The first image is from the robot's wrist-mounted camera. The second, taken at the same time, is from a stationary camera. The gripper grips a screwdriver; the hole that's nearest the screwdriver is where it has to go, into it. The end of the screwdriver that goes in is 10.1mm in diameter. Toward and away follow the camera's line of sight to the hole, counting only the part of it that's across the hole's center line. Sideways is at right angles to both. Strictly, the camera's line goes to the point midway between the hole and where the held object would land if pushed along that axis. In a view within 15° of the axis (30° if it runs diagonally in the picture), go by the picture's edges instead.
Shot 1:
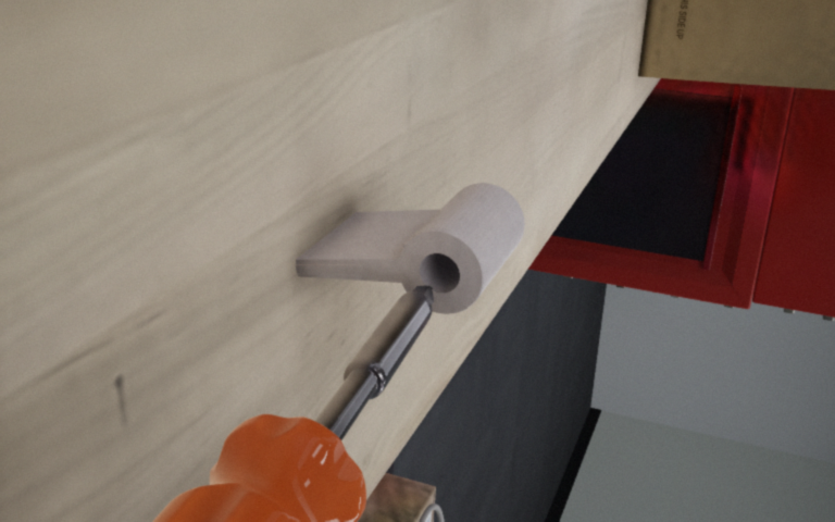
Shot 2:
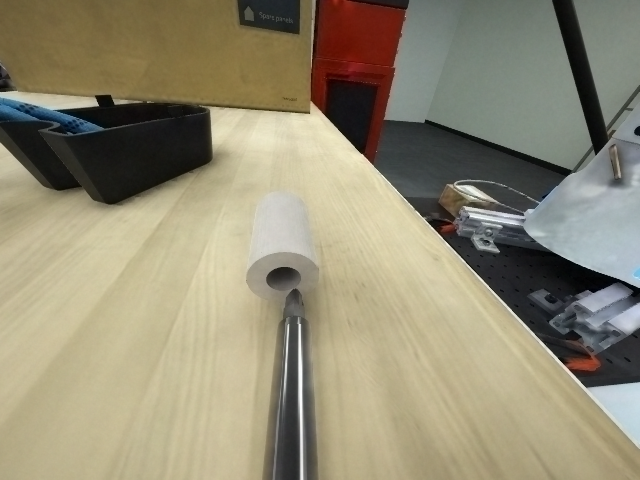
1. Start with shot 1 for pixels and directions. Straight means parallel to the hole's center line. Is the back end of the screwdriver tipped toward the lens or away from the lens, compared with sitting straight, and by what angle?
Toward the lens, 7°
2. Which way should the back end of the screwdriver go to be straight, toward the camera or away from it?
Away from the camera, by 7°.
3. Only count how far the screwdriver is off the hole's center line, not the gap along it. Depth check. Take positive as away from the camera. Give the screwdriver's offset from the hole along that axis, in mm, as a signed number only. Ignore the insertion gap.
+4.2
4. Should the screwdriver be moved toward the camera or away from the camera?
toward the camera
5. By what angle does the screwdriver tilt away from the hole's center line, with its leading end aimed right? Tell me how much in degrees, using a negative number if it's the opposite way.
-2
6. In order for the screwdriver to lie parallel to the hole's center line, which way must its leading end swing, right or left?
right
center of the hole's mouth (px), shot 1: (439, 273)
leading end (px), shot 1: (428, 289)
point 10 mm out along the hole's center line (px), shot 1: (427, 286)
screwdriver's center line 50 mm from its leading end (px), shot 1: (377, 360)
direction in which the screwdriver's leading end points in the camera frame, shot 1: [0.25, -0.31, 0.92]
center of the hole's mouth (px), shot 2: (283, 279)
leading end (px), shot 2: (295, 290)
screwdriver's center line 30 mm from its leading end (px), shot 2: (292, 380)
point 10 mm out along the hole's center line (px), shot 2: (284, 302)
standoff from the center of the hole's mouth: 4.0 mm
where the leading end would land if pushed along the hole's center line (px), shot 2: (294, 282)
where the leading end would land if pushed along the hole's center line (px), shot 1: (432, 284)
